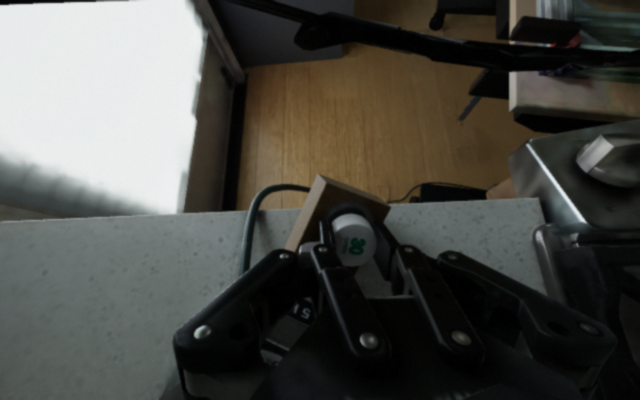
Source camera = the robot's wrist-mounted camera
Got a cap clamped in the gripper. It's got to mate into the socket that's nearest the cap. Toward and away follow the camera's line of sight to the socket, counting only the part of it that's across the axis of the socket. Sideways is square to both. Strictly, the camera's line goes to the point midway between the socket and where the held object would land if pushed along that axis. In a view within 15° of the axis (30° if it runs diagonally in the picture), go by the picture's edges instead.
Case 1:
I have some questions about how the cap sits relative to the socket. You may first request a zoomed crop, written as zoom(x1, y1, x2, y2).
zoom(290, 190, 390, 290)
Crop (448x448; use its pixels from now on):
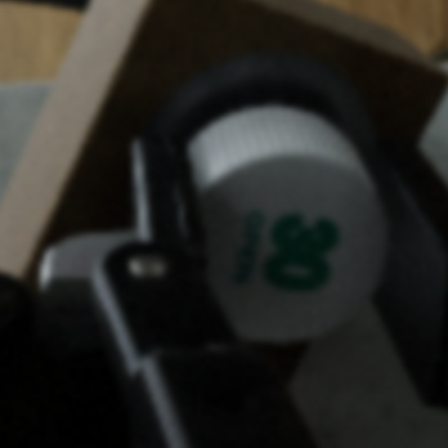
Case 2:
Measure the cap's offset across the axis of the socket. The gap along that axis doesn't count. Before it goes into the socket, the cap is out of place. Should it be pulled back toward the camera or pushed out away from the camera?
Pulled back
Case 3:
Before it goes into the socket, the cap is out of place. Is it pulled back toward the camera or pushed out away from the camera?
Pushed out
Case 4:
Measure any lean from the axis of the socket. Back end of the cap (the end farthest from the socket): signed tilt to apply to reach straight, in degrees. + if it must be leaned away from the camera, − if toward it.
10°
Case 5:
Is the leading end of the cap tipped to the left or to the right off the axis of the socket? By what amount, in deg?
8 degrees right
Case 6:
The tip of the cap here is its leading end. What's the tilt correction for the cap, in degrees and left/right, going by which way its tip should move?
8° left
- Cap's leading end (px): (266,199)
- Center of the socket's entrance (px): (254,174)
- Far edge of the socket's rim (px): (305,241)
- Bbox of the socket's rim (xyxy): [152, 75, 352, 266]
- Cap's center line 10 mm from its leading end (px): (277,231)
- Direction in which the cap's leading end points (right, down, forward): [-0.04, -0.32, 0.95]
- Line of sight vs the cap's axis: 28 degrees
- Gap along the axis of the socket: 4.6 mm
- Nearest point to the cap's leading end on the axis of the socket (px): (265,188)
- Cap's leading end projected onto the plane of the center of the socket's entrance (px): (255,185)
